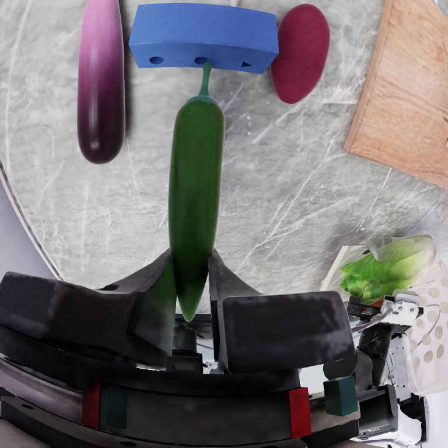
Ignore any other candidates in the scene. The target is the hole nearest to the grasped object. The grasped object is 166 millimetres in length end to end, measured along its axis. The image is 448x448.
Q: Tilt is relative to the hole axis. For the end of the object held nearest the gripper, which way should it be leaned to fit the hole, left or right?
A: right
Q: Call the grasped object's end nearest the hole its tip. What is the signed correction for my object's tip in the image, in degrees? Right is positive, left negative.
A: -3.1°
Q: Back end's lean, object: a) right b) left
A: b
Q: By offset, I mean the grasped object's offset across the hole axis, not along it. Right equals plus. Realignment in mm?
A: -4 mm
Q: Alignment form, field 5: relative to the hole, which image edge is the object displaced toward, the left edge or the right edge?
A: Right edge
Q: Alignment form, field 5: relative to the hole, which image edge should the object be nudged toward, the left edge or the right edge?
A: Left edge
